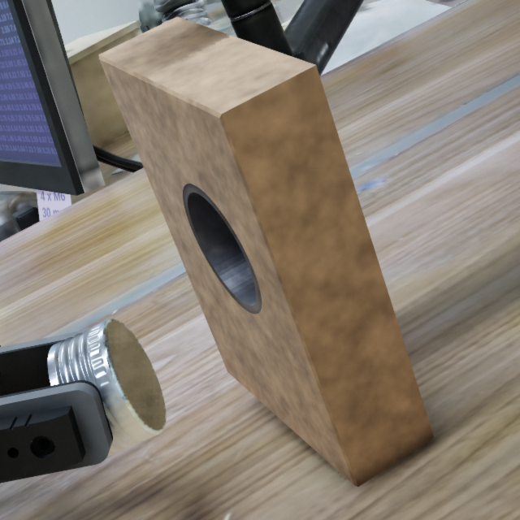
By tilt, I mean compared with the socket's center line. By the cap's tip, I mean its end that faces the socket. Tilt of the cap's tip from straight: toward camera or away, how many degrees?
Toward, 26.2°
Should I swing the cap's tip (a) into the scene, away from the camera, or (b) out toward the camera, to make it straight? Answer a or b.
a
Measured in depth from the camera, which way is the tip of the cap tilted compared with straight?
Toward the camera
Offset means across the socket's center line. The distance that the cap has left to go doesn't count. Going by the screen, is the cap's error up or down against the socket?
The error is down on the screen.
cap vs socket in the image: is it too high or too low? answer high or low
low
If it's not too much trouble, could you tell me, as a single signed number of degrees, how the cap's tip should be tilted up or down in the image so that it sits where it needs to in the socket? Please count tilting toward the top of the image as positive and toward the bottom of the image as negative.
+4.8°
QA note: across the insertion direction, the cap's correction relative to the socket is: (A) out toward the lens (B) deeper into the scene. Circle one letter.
A
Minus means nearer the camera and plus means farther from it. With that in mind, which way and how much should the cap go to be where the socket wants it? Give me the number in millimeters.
-5.8 mm
